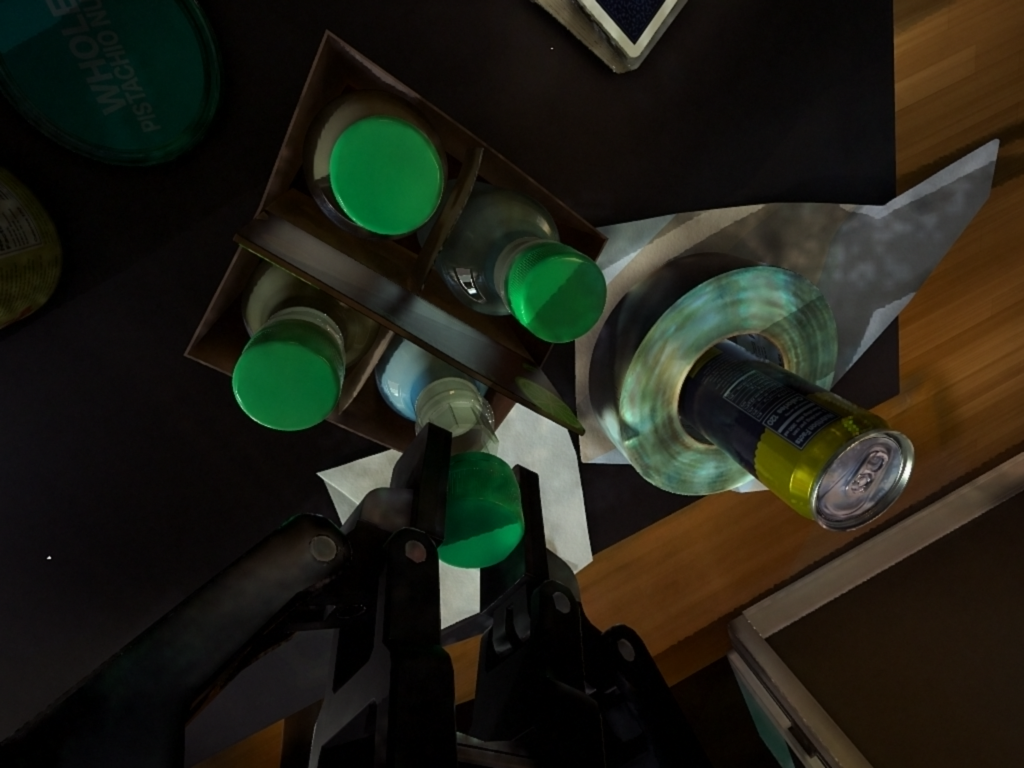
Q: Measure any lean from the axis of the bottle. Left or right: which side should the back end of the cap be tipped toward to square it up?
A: Right

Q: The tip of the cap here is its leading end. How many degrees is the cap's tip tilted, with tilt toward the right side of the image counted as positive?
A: 10°

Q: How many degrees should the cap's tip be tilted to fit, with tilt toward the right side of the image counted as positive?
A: -10°

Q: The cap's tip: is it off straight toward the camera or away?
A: Toward, by 4°.

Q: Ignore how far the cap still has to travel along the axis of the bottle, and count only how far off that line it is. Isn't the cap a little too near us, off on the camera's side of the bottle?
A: No

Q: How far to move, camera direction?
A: 3.8 mm toward the camera.

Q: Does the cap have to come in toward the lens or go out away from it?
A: in

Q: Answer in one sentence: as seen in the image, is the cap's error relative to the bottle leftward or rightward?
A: Its error is leftward.

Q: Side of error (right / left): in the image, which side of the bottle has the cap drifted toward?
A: Left
